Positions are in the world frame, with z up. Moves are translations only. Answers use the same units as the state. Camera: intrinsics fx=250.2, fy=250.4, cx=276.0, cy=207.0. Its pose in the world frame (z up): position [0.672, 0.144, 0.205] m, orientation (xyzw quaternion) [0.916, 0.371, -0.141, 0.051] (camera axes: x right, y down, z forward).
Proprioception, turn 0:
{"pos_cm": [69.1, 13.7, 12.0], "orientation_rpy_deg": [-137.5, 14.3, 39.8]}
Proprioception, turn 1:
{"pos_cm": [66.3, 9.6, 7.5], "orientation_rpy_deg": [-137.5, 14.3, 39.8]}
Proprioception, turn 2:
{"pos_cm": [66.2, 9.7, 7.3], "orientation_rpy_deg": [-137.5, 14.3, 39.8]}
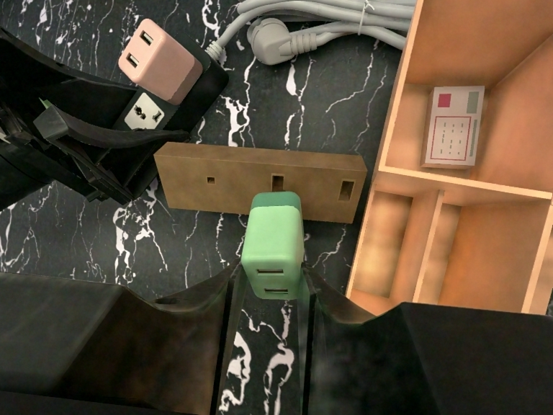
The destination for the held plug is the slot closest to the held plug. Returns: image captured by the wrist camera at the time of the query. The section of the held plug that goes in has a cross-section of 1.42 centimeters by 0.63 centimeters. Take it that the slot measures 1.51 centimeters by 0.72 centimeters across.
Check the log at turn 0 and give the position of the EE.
[69.1, 13.7, 12.0]

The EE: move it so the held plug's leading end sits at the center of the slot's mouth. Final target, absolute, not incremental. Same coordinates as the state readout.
[65.5, 10.1, 7.5]

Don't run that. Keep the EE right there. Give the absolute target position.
[66.2, 9.7, 7.3]
